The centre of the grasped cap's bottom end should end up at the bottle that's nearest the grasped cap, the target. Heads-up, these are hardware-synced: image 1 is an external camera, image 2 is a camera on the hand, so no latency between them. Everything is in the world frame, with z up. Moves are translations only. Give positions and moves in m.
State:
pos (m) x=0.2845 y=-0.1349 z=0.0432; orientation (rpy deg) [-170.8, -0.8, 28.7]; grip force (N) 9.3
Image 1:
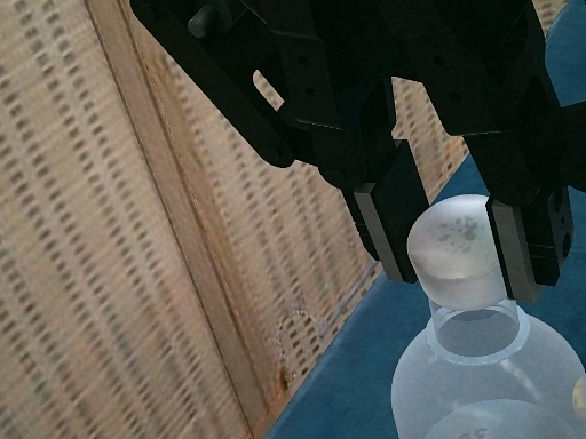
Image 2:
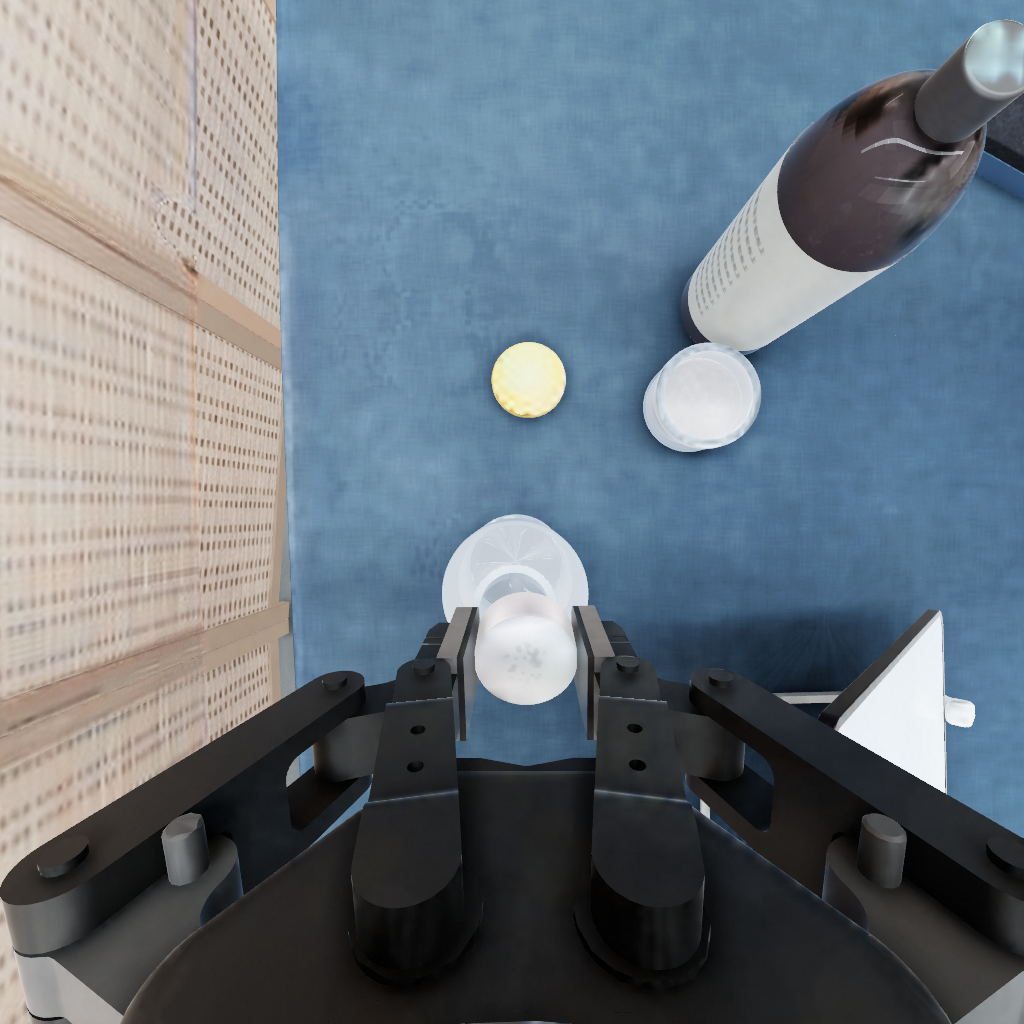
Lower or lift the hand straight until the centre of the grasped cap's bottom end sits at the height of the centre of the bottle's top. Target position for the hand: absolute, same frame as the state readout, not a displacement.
x=0.2845 y=-0.1349 z=0.0168
